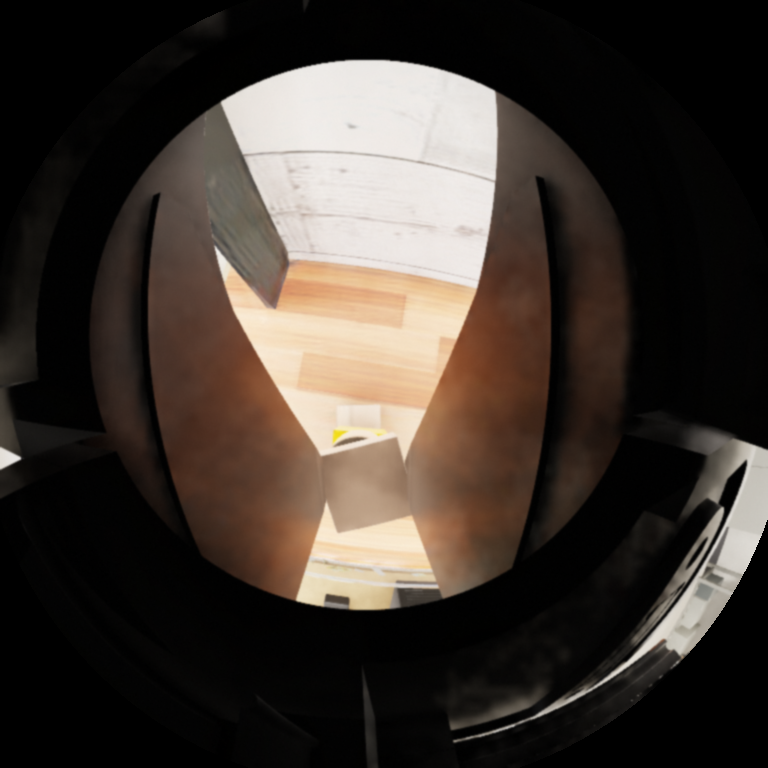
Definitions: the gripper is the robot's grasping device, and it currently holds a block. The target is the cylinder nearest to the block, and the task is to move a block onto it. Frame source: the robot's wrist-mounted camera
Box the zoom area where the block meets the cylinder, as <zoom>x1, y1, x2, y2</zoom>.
<zoom>260, 400, 450, 590</zoom>
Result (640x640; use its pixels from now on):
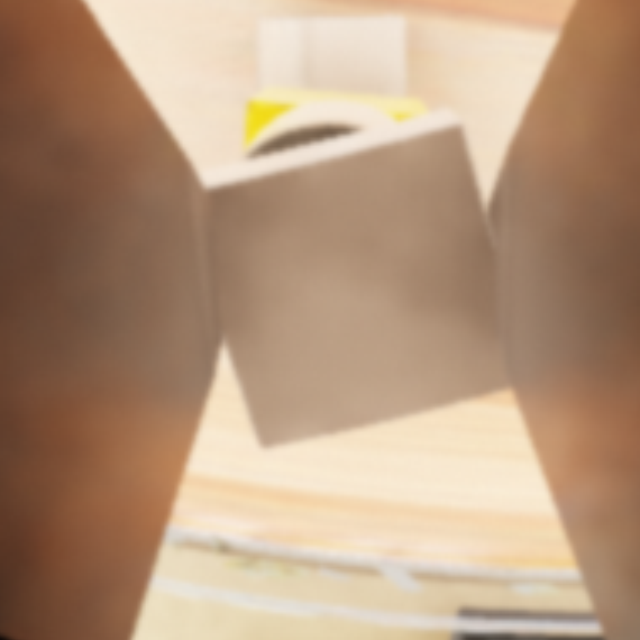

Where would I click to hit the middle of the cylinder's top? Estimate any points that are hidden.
[331, 246]

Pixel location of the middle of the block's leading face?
[357, 259]

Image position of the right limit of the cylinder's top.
[458, 244]

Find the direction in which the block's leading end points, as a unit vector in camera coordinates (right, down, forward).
[-0.06, 0.07, 1.00]

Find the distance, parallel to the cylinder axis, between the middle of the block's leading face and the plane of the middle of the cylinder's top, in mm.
Hard to tell from nearly end-on: about 0 to 10 mm. A look from the side would help.

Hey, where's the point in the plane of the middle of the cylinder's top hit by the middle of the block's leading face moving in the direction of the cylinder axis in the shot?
[357, 249]

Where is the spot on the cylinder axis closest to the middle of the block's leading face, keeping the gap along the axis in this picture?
[329, 256]

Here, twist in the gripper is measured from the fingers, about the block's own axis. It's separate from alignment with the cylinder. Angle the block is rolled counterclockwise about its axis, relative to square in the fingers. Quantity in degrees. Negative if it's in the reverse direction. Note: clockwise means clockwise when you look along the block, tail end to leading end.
13
